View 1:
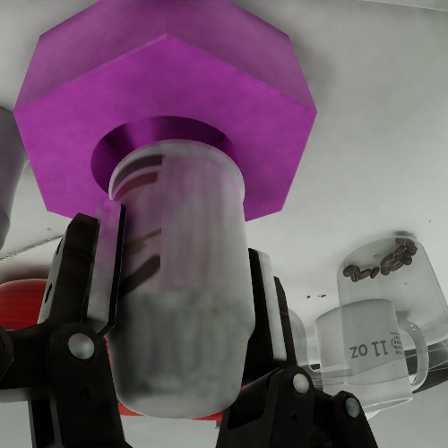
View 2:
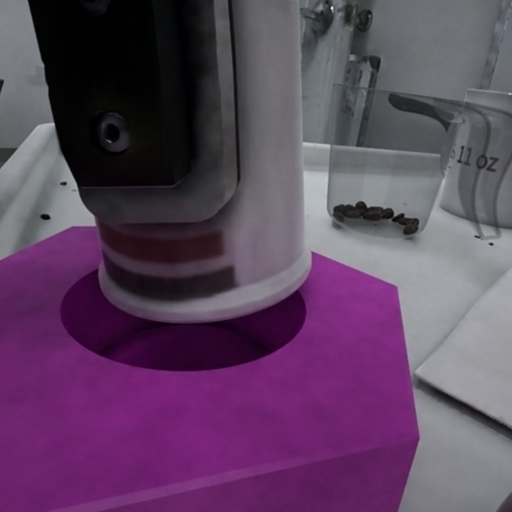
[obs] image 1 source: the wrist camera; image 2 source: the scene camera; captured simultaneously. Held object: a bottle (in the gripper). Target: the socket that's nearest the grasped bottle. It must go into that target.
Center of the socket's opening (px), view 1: (165, 169)
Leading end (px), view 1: (176, 190)
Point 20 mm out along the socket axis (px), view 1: (165, 221)
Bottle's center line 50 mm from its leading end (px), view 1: (177, 329)
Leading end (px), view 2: (210, 266)
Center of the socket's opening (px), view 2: (191, 297)
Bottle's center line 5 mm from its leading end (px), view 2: (208, 245)
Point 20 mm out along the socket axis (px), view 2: (196, 206)
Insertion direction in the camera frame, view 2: [-0.13, 0.93, 0.35]
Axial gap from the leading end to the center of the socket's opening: 5.3 mm
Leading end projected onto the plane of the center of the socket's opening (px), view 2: (208, 288)
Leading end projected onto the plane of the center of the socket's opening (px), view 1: (176, 177)

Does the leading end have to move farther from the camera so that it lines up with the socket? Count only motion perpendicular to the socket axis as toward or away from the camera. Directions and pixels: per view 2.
No

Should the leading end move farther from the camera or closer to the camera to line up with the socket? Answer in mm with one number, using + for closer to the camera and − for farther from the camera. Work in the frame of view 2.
4.5

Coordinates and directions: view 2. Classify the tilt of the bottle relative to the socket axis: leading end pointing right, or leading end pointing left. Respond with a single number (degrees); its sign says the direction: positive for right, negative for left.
8

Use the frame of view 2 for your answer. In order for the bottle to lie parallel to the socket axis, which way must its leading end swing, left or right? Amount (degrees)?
Left, 8 degrees

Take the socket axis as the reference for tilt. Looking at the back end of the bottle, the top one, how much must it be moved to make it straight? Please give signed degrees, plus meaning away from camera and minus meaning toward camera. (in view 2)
+3°

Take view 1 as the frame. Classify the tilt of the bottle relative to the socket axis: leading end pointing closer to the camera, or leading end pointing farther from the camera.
Farther

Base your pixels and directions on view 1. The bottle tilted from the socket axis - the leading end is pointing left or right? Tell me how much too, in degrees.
Right, 1 degree
